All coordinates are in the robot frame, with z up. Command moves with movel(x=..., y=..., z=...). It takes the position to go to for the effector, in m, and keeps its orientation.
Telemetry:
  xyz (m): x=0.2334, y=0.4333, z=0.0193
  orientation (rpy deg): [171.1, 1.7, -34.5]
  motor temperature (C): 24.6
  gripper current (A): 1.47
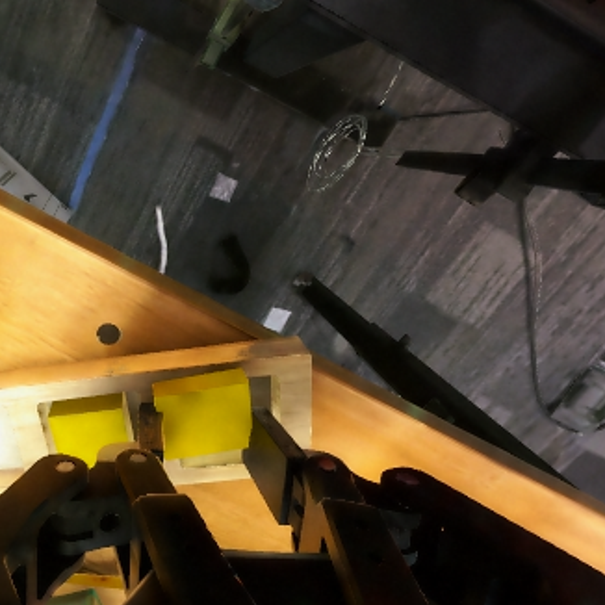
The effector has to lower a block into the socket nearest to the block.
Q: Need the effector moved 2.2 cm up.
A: movel(x=0.2334, y=0.4333, z=0.0413)
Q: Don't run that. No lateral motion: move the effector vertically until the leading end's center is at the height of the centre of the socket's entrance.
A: movel(x=0.2334, y=0.4333, z=0.0157)
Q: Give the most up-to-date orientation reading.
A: [171.1, 1.7, -34.5]
